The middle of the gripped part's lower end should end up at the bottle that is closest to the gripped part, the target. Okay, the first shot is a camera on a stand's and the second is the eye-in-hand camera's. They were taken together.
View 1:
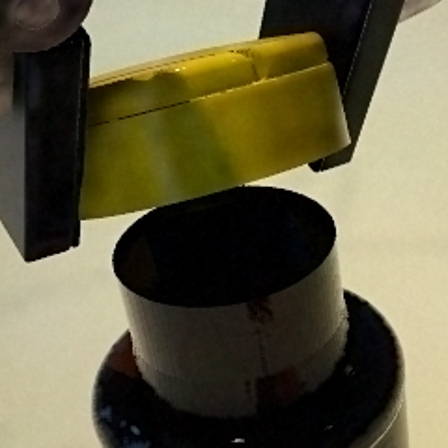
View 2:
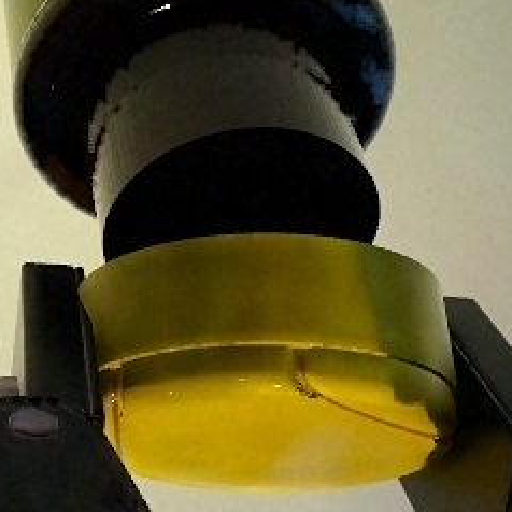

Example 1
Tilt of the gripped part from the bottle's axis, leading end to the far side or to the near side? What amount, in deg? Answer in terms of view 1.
Near side, 23°
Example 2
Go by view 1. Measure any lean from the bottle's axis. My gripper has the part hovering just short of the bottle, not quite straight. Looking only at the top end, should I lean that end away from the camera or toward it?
Toward the camera.
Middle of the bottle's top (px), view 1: (225, 241)
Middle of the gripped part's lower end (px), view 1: (214, 177)
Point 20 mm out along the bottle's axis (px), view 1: (202, 117)
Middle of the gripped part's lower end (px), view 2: (255, 301)
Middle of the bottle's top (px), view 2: (240, 232)
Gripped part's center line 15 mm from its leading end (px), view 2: (260, 435)
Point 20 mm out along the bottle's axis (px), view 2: (275, 365)
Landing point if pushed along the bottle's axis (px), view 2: (237, 234)
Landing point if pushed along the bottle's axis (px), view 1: (226, 239)
